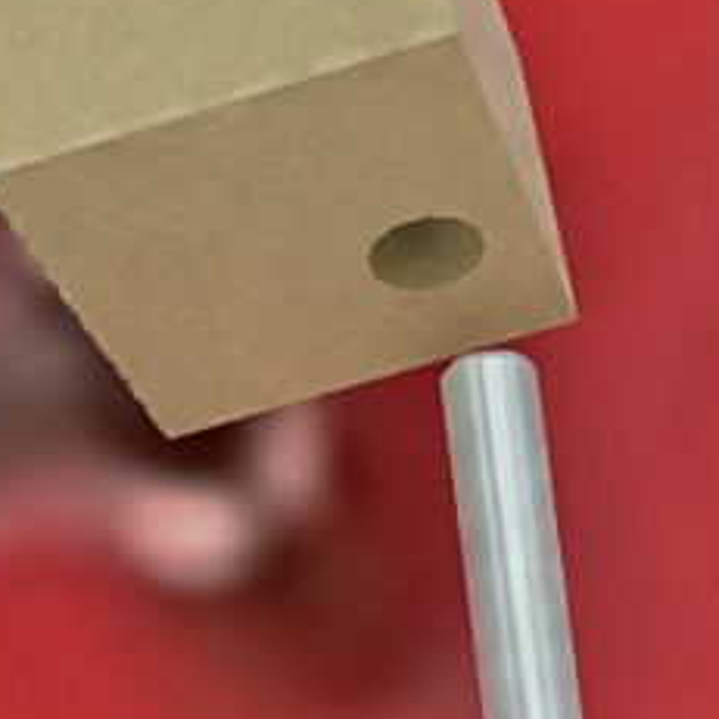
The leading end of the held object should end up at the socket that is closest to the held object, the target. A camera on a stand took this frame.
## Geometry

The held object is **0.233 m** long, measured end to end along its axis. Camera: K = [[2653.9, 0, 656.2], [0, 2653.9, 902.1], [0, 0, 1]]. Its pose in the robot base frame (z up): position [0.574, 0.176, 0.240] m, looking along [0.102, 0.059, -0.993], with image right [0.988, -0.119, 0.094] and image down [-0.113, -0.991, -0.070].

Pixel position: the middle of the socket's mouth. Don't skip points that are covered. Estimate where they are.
(426, 254)
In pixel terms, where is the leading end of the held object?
(486, 361)
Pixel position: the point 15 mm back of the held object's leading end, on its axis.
(511, 562)
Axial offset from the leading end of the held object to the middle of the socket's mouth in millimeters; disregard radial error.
9.7 mm
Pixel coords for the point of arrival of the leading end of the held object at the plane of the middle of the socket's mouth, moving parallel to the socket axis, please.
(464, 253)
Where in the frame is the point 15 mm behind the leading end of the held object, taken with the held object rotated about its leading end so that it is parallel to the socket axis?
(523, 538)
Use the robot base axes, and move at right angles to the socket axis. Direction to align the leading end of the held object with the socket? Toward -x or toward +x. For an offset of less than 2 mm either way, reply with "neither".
-x
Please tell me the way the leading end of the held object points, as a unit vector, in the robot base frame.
[0.00, 1.00, -0.03]
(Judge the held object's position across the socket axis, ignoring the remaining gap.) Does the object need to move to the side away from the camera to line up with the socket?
No
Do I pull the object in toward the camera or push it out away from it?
Pull it in toward the camera, 0.8 mm.
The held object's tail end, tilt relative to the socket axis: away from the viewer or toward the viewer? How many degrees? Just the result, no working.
away, 17°
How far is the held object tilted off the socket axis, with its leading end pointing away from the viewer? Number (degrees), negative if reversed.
-17
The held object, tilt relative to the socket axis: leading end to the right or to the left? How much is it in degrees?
right, 5°
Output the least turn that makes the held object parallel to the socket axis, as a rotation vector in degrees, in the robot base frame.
[-17, 0, 3]
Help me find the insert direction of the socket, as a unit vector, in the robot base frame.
[-0.06, 0.95, -0.32]
